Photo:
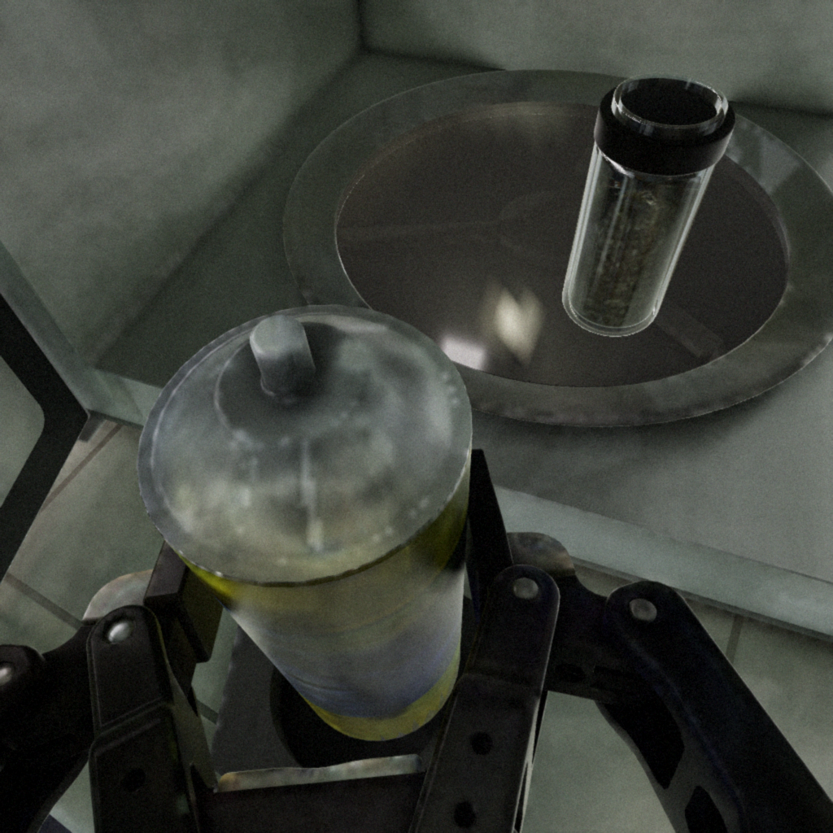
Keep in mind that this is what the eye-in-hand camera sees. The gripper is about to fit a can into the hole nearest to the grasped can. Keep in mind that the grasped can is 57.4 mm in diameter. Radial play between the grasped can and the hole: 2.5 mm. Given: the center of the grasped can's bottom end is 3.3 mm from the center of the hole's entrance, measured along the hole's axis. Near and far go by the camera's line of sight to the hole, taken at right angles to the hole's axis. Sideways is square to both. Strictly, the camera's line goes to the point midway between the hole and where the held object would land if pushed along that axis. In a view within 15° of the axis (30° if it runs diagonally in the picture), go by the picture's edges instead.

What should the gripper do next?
Move the can 10 mm to the left and 6 mm nearer to the camera. Then push it straight in.
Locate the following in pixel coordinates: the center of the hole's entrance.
[358, 682]
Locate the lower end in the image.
[379, 652]
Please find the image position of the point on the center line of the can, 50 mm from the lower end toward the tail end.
[364, 604]
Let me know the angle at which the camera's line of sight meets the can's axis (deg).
16°
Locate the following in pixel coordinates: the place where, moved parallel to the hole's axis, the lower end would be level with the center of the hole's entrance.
[380, 654]
